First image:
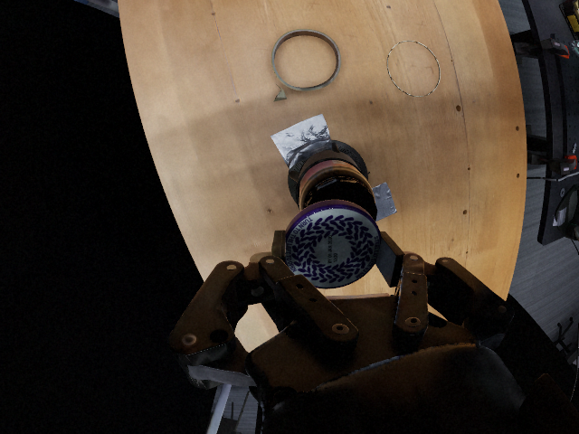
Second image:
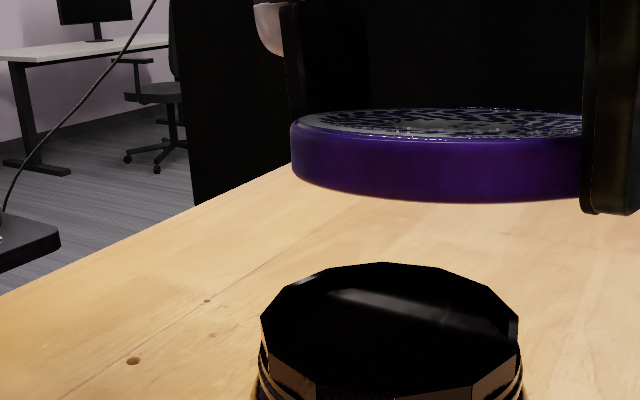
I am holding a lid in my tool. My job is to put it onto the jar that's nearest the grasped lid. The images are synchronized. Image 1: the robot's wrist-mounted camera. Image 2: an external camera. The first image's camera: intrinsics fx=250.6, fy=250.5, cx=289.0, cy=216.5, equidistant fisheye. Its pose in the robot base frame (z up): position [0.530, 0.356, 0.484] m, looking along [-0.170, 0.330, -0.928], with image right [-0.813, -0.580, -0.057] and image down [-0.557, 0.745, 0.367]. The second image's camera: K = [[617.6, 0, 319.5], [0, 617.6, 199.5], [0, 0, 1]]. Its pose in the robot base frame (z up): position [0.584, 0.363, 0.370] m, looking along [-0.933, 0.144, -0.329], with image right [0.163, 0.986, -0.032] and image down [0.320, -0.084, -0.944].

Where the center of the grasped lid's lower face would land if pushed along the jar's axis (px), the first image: [326, 222]
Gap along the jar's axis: 36.8 mm
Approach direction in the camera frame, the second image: [0.03, 0.94, 0.33]
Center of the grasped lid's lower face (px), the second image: [451, 168]
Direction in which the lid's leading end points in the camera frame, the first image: [-0.01, -0.45, 0.89]
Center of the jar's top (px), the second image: [388, 315]
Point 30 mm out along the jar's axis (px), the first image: [347, 232]
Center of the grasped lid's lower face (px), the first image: [331, 243]
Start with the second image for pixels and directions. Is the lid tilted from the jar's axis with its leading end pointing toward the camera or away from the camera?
Toward
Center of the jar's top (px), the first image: [342, 216]
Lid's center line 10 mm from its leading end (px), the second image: [453, 119]
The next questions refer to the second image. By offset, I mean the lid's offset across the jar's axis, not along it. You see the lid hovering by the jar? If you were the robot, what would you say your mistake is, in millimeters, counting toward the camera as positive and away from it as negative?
+2.7 mm
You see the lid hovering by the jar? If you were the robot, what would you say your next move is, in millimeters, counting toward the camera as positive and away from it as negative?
-2.7 mm
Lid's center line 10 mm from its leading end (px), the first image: [333, 252]
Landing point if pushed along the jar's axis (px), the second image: [445, 324]
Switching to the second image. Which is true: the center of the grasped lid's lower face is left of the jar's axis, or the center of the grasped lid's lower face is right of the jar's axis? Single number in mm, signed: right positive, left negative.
+12.9
